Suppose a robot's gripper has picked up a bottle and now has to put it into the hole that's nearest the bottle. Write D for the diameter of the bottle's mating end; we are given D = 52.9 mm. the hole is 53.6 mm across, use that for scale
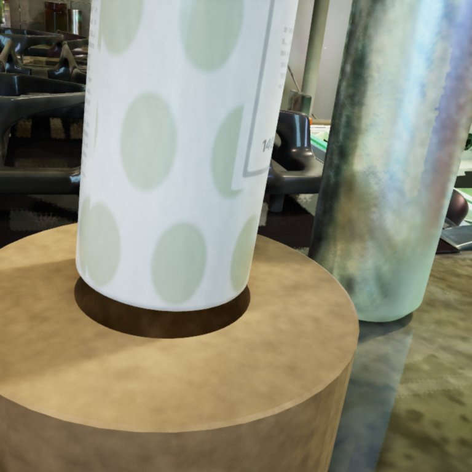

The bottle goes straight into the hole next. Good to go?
No. Swing the bottle's rear end 3 deg left, pivoting on its leading end. Move the bottle 0.0006 m right and 0.0031 m towards the camera. Then slide it straight in.
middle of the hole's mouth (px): [164, 288]
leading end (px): [163, 271]
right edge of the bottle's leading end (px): [245, 279]
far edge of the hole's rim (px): [166, 251]
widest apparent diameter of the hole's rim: 177 px
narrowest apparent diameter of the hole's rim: 87 px
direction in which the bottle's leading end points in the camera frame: [-0.16, 0.92, 0.36]
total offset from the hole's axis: 0.0032 m
